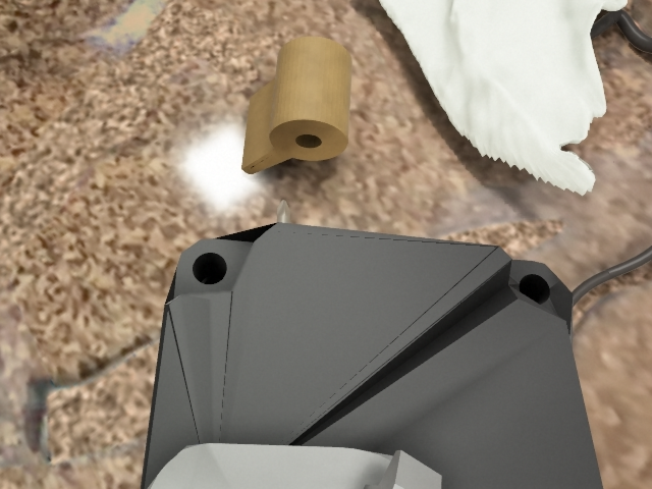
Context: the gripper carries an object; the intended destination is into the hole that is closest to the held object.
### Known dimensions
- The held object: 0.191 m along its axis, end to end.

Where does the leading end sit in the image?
(284, 200)
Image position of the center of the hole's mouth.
(308, 141)
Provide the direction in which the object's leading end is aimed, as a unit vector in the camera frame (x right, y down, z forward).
[-0.03, -0.79, 0.61]
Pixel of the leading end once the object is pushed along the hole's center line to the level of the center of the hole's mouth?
(288, 147)
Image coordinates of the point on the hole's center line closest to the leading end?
(304, 195)
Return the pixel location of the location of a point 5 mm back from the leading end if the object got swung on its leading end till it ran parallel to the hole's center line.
(282, 212)
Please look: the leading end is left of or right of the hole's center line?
Left
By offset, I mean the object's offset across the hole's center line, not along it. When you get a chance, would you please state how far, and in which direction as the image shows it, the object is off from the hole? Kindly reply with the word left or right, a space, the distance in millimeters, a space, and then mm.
left 7.5 mm
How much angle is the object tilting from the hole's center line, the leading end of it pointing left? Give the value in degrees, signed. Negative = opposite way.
3
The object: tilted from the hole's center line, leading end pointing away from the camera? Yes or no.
Yes
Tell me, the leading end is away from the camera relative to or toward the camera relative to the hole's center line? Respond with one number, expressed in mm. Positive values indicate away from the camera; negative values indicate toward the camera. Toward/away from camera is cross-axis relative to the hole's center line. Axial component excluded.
5.9
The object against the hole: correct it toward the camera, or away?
toward the camera
